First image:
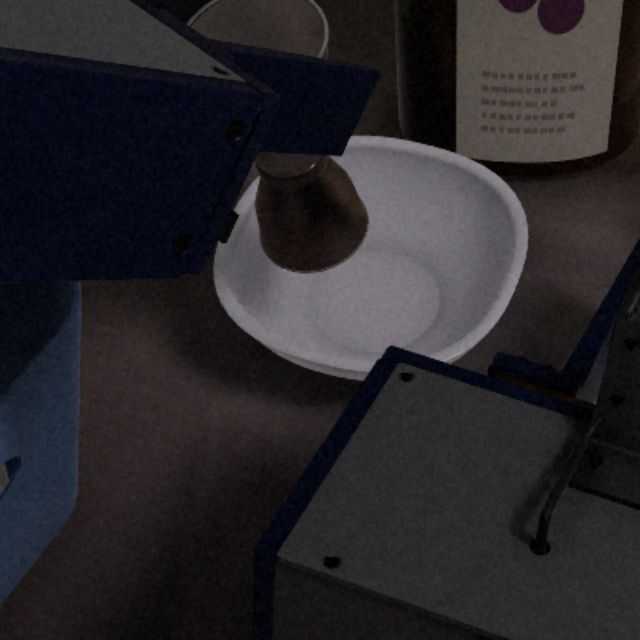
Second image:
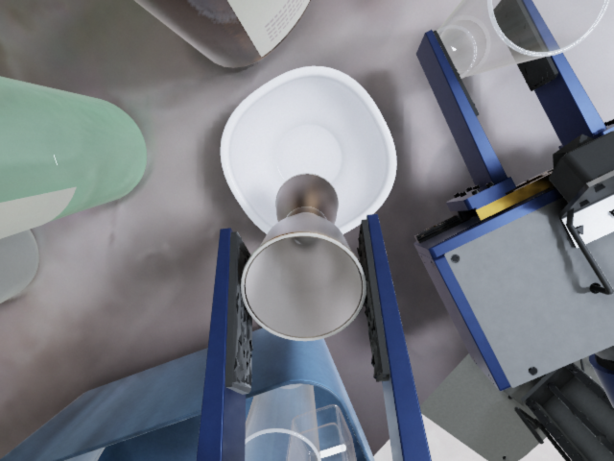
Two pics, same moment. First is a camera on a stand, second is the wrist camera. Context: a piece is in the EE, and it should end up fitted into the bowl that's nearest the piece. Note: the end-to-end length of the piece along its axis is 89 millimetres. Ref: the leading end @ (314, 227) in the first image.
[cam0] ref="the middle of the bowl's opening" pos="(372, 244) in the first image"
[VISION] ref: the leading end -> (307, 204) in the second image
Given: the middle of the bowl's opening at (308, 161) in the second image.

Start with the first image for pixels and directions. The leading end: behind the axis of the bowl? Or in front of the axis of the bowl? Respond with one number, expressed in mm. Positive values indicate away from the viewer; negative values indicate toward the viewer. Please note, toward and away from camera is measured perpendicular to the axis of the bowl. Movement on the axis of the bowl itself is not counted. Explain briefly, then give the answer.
Leading end at (314, 227), bowl at (372, 244)
Gap along the axis ≈ 24.2 mm
Pushed straight in, it lands at (318, 276)
Its miss has a component of 28.3 px toward the viewer
Scale that way ≈ 2.3 px/mm
Offset = 28.3 / 2.3 = 12.3 mm
So: -12.3

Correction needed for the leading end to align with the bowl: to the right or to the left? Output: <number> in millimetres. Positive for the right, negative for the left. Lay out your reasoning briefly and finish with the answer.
Leading end at (314, 227), bowl at (372, 244)
Gap along the axis ≈ 24.2 mm
Pushed straight in, it lands at (318, 276)
Its miss has a component of 56.3 px to the left
Scale that way ≈ 3.04 px/mm
Offset = 56.3 / 3.04 = 18.5 mm
So: 18.5

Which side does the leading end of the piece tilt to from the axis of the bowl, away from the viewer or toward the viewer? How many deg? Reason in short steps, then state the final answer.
Leading end at (314, 227)
50 mm back along its center line: (282, 131)
If it were straight, that would be at (304, 115)
The difference has a component of 12.9 px toward the viewer
At about 2.38 px/mm, that's 12.9 / 2.38 = 5.4 mm
Its tail end leans asin(5.4 / 50) = 6° that way, so its leading end points away from the viewer
So: Away, 6 degrees

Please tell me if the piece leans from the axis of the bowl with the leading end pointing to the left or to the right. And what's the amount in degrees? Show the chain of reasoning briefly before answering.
Leading end at (314, 227)
50 mm back along its center line: (282, 131)
If it were straight, that would be at (304, 115)
The difference has a component of 23.3 px to the left
At about 3.44 px/mm, that's 23.3 / 3.44 = 6.8 mm
Its tail end leans asin(6.8 / 50) = 8° that way, so its leading end points to the right
So: Right, 8 degrees
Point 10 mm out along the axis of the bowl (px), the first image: (371, 224)
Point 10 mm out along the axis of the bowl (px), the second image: (308, 161)
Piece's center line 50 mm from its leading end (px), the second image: (307, 242)
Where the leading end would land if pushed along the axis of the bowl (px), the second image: (307, 197)

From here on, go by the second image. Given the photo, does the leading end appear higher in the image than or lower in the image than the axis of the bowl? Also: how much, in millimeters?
Lower, 22.2 mm

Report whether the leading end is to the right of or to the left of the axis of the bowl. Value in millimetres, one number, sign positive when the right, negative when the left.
-0.6

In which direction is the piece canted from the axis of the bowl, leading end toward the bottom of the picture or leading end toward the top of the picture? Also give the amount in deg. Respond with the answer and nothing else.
Up, 10 degrees

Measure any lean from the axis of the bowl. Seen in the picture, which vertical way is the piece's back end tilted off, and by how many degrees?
Down, 10°
